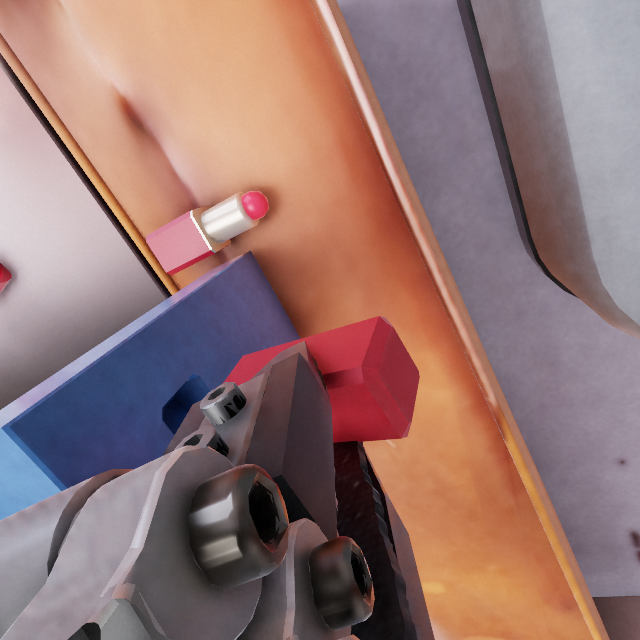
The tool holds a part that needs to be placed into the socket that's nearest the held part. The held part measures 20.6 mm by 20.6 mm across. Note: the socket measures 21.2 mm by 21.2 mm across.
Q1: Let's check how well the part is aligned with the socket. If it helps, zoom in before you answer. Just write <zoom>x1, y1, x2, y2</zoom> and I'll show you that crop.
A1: <zoom>130, 210, 510, 590</zoom>
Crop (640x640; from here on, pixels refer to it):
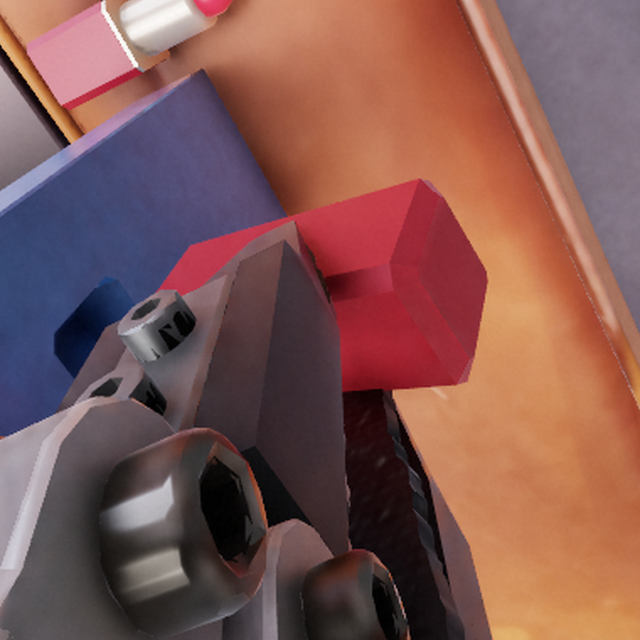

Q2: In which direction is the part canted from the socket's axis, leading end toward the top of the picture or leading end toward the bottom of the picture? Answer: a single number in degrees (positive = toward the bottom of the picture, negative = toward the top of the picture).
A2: -5

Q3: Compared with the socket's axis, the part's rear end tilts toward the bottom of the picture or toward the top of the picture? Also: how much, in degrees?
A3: Down, 5 deg

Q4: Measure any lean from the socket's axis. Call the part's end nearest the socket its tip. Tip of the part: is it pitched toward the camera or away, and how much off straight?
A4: Away, 12°

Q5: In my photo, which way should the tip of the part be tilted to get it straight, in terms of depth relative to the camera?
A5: Toward the camera

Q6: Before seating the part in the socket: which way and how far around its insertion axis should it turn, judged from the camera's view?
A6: clockwise 7°

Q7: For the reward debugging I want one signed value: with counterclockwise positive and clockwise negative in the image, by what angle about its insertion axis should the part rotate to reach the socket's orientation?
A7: -7°

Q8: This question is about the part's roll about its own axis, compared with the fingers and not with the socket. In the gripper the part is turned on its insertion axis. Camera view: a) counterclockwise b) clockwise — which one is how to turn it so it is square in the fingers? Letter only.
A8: b

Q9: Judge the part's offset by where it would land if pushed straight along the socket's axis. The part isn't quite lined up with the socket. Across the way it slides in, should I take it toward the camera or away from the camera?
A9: away

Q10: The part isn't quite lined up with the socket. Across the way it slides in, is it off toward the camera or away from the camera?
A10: toward

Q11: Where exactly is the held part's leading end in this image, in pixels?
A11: [203, 322]

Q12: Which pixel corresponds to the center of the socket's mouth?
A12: [114, 349]

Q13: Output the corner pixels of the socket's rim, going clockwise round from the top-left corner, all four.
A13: [111, 269], [169, 354], [119, 437], [45, 342]

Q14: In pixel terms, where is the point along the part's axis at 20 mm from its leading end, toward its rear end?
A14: [295, 305]

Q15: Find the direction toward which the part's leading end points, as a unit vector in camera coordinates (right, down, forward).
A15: [-0.79, 0.25, 0.56]

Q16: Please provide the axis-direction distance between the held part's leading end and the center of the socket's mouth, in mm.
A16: 20 mm

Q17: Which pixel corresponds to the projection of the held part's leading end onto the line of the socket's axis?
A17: [205, 319]

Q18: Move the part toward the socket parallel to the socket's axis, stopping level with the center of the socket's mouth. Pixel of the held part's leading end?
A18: [112, 351]
